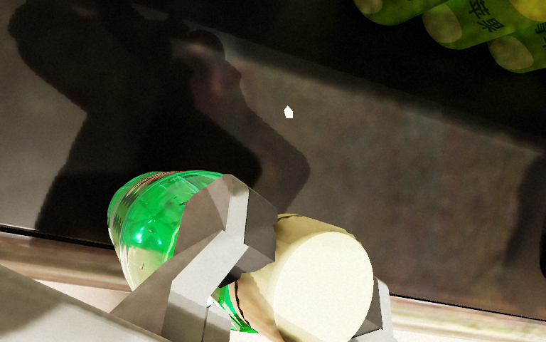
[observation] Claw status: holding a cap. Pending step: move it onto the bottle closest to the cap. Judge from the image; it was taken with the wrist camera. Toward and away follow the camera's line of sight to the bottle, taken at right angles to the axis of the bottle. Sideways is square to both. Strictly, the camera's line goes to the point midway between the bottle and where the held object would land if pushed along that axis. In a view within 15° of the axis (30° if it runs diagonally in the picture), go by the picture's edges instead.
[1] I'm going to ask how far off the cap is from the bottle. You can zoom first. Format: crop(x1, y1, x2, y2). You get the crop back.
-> crop(140, 92, 390, 342)
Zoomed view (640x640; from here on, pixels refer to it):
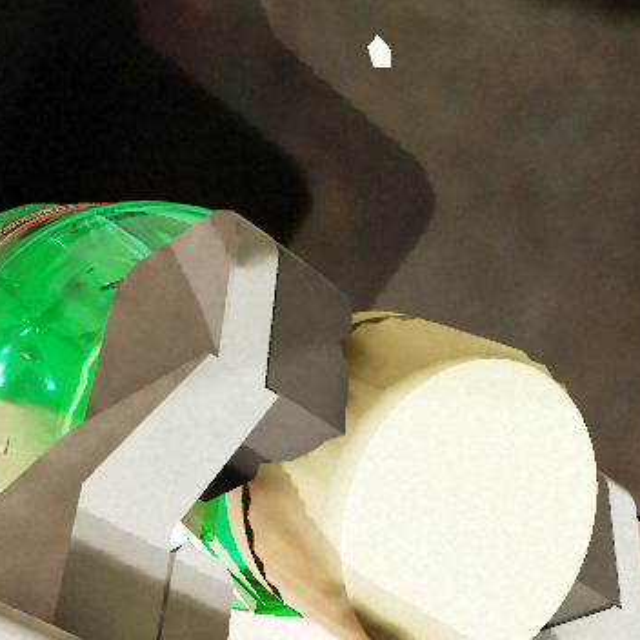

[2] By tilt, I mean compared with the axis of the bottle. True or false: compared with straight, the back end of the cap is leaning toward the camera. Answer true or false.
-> false

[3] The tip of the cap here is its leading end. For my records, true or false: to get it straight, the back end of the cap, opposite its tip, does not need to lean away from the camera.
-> True

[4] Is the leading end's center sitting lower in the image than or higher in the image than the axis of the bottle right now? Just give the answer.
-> Higher

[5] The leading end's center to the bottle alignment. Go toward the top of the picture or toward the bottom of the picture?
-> Down

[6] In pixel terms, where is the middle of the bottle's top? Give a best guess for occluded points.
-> (318, 501)

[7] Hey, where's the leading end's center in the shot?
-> (362, 463)

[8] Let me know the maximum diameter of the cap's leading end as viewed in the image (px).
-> 313 px

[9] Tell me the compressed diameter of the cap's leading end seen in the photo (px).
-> 248 px

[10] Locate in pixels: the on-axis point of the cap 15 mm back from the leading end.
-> (453, 505)

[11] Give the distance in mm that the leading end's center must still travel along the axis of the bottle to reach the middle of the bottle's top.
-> 6.1 mm

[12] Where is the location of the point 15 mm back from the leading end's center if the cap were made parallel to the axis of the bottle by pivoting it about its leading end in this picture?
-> (423, 493)

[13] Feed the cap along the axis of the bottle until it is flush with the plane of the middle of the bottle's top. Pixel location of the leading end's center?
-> (341, 453)

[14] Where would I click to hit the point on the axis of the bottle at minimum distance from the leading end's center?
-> (338, 514)
